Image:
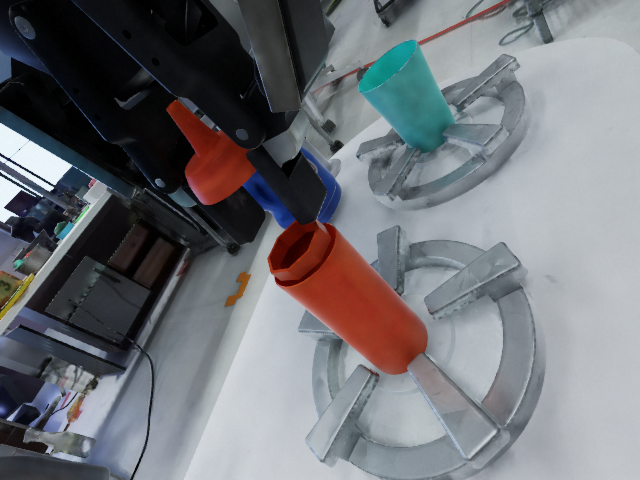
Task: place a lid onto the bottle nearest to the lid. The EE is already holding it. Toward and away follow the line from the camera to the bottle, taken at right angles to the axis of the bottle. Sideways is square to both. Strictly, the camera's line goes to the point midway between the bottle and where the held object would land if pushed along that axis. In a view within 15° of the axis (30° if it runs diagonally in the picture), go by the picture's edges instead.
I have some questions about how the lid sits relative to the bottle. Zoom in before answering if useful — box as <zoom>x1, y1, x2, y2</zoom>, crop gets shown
<zoom>110, 80, 370, 340</zoom>
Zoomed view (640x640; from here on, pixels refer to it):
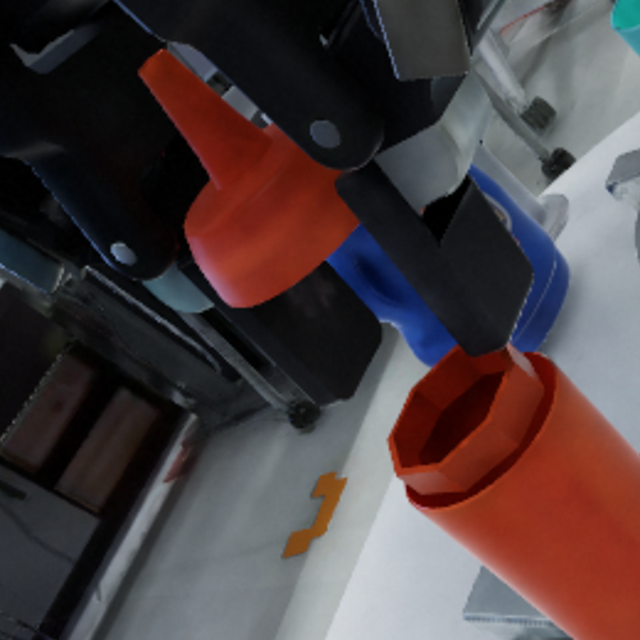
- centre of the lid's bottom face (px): x=306, y=226
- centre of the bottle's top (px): x=448, y=403
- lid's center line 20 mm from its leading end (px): x=210, y=133
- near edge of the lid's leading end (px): x=338, y=250
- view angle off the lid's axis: 72°
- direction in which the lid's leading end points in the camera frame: [0.58, 0.58, 0.57]
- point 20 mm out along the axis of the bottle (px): x=359, y=331
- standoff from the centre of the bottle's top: 33.3 mm
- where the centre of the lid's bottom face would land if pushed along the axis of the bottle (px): x=448, y=347
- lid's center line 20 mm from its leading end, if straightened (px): x=203, y=138
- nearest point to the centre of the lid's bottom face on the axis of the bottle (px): x=292, y=278
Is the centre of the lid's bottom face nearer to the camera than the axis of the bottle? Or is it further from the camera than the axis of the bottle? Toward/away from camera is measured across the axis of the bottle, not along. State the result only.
further
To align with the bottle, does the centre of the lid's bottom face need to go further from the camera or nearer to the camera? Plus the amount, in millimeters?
nearer, 13.6 mm
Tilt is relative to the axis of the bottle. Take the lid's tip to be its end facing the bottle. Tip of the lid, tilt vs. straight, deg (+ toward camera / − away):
-4°
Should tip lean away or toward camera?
toward
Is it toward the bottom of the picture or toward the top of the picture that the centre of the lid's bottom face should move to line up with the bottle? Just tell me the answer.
down
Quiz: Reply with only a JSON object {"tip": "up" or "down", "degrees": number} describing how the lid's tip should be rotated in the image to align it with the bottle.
{"tip": "up", "degrees": 4}
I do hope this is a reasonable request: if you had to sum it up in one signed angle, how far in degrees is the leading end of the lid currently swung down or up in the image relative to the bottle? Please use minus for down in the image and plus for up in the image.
-4°
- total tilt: 6°
